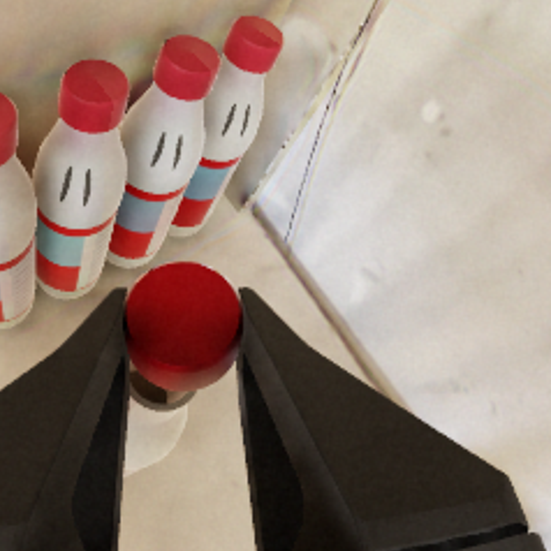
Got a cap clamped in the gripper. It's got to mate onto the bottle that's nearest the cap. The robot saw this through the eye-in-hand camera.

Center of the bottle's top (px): (161, 371)
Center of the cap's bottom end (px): (183, 337)
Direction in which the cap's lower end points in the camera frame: [-0.03, 0.52, 0.85]
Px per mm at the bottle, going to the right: 3.8
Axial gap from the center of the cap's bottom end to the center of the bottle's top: 23.5 mm
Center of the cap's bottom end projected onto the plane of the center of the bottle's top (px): (160, 366)
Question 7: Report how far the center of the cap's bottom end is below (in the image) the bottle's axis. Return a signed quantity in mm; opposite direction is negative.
-1.5
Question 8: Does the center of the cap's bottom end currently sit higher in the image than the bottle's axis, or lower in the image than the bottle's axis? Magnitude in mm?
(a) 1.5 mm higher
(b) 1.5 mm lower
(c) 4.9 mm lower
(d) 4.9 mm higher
a
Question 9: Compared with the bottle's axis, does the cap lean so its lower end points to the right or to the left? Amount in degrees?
15° right
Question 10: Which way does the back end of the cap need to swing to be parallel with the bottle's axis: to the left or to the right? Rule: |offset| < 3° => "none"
Right
